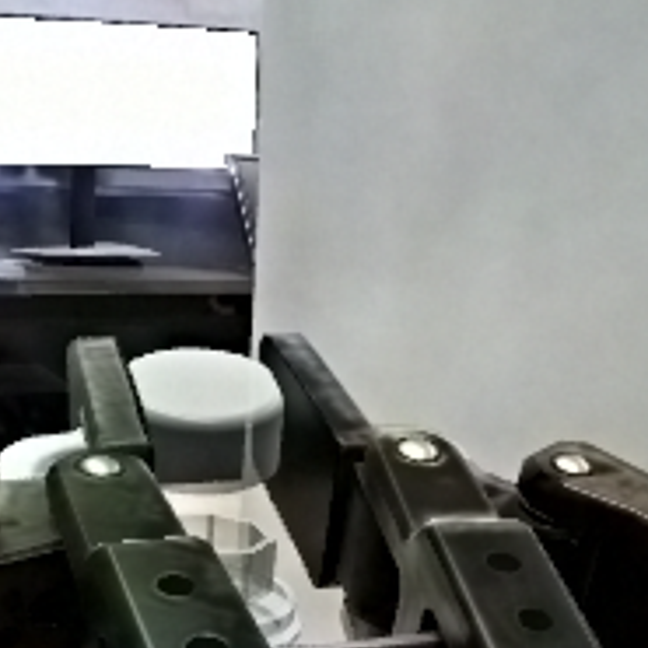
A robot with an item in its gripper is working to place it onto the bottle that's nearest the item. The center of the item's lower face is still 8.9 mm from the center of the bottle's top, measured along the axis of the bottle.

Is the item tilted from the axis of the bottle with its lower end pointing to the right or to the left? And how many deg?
left, 0.3°
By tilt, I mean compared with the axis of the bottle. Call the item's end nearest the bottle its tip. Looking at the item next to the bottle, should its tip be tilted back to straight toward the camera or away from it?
Its tip should be tilted back toward the camera.
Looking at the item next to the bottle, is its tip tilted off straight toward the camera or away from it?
Its tip is tilted off away from the camera.
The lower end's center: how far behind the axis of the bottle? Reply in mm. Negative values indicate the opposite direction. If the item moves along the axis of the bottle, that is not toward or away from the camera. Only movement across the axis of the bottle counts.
11
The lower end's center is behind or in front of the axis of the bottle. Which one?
behind
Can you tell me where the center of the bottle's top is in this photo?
[205, 532]
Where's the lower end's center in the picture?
[195, 450]
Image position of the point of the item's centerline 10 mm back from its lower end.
[199, 389]
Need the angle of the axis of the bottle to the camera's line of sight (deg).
72.3°
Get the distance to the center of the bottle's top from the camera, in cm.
16.0 cm
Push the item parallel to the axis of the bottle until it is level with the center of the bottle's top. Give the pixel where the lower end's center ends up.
[192, 508]
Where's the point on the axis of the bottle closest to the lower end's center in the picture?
[209, 470]
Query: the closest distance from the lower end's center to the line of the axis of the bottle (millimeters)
11 mm
